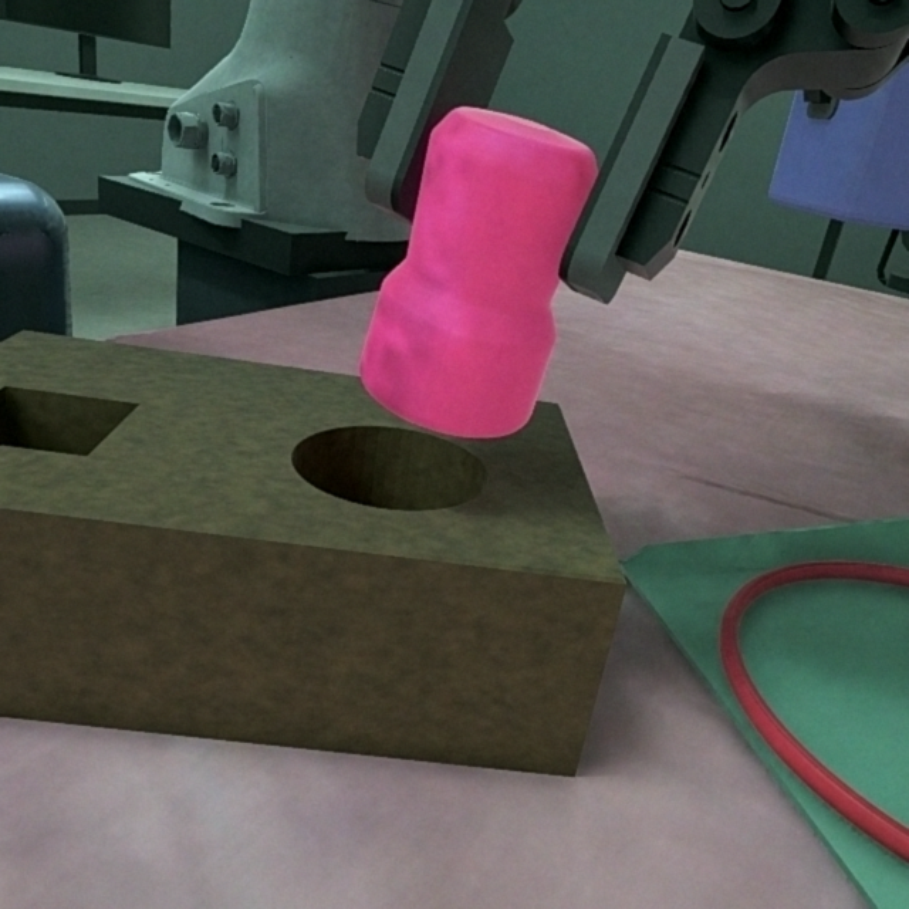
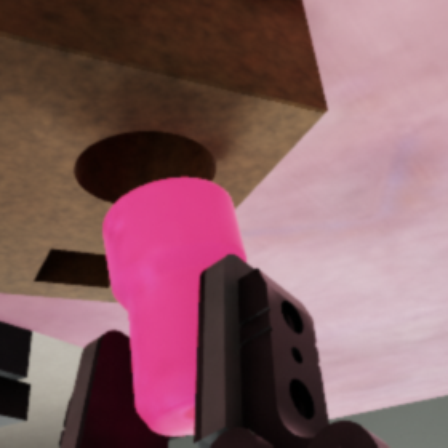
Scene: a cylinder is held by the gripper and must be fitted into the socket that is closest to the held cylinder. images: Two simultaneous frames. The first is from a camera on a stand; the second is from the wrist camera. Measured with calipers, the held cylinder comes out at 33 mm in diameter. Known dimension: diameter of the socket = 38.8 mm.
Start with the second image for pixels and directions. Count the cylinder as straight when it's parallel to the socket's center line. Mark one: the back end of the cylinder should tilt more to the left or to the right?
left

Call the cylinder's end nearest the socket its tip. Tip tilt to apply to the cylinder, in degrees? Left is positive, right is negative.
-8°

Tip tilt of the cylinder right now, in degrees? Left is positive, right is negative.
+8°

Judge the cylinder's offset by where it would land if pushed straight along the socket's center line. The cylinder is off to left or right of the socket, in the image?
Right

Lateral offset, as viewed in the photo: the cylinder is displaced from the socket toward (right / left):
Right

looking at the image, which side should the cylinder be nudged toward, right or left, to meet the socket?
left

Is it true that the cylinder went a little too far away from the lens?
No

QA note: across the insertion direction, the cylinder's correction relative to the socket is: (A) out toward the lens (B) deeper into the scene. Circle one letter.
B

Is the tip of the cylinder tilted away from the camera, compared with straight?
Yes

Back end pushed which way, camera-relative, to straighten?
Away from the camera.

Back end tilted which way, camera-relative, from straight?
Toward the camera.
